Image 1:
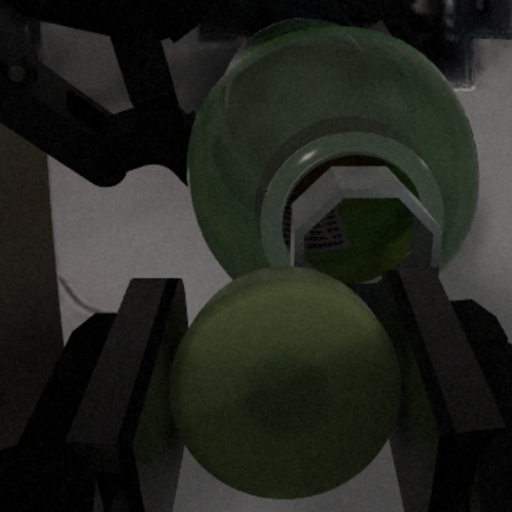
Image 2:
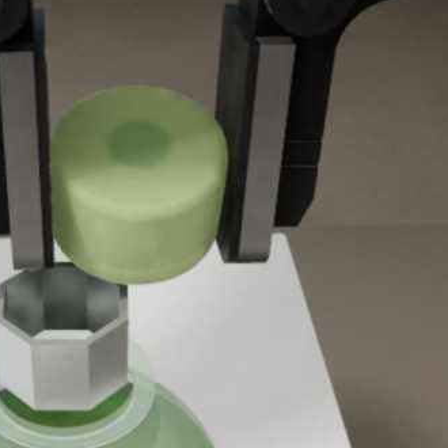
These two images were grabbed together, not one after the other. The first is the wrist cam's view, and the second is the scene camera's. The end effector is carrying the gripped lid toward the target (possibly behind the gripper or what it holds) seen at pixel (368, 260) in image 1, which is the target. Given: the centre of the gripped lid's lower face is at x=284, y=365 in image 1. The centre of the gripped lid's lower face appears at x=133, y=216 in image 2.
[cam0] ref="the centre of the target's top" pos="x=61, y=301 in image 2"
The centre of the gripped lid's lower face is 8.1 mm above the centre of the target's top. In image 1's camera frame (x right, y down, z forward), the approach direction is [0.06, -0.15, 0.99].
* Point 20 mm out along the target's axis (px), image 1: x=389, y=316
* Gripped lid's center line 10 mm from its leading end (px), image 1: x=285, y=381
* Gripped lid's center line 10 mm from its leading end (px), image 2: x=136, y=178
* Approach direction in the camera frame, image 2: [0.02, 0.78, 0.63]
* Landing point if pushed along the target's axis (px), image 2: x=133, y=254
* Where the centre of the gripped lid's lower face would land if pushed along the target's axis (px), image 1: x=283, y=340
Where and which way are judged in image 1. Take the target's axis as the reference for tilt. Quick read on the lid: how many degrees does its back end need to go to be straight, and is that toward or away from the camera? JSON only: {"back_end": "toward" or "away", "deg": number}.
{"back_end": "away", "deg": 17}
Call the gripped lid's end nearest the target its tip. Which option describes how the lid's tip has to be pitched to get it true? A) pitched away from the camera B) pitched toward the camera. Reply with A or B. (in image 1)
B
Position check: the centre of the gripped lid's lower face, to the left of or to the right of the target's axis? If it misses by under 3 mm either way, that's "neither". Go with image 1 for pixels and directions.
Left
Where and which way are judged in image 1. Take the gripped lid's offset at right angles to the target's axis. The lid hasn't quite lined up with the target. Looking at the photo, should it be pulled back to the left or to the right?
It should be pulled back to the right.
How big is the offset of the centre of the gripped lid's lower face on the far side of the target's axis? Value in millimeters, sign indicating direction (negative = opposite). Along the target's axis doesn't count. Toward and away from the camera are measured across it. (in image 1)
10
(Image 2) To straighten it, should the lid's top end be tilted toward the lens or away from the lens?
Away from the lens, 17 degrees.
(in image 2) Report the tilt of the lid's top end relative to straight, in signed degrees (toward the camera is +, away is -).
+17°
